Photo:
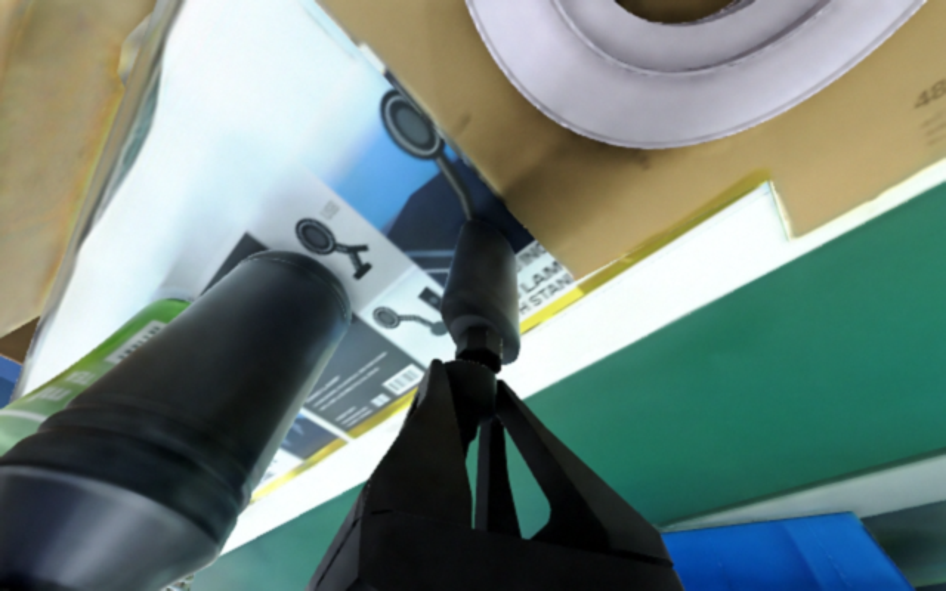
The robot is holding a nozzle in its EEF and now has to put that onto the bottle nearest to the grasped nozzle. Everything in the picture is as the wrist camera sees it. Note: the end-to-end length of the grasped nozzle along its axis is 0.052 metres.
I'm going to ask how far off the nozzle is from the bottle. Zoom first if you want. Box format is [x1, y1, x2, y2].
[420, 290, 570, 440]
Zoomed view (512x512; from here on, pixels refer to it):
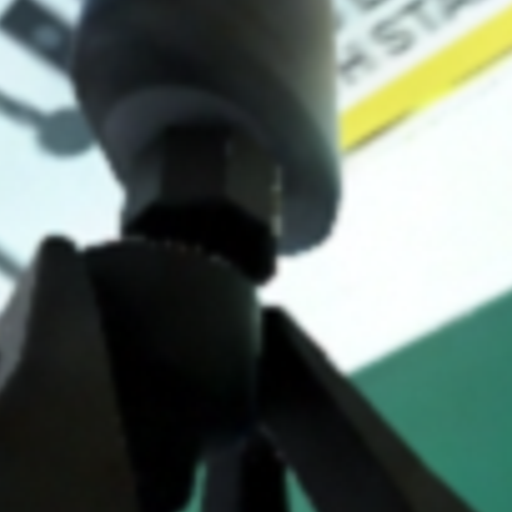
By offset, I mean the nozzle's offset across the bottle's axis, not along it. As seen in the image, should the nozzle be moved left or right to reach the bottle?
Right
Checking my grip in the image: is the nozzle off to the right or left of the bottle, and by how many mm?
Left, 5 mm
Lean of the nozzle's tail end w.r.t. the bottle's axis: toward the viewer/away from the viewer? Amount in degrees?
Away, 14 deg
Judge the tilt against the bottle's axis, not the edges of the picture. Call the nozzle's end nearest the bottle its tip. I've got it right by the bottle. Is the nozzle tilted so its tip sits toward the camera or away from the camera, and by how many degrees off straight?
Tip toward the camera, 14°
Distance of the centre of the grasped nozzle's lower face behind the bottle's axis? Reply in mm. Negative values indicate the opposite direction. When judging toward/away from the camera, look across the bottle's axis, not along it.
-1
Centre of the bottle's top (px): [198, 253]
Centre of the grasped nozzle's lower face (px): [152, 294]
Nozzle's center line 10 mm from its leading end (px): [142, 373]
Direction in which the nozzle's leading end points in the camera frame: [0.10, -0.75, 0.65]
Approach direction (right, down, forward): [0.08, -0.57, 0.82]
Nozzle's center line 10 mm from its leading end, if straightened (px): [144, 361]
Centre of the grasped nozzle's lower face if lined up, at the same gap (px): [193, 304]
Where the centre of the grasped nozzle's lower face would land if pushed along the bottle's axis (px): [159, 244]
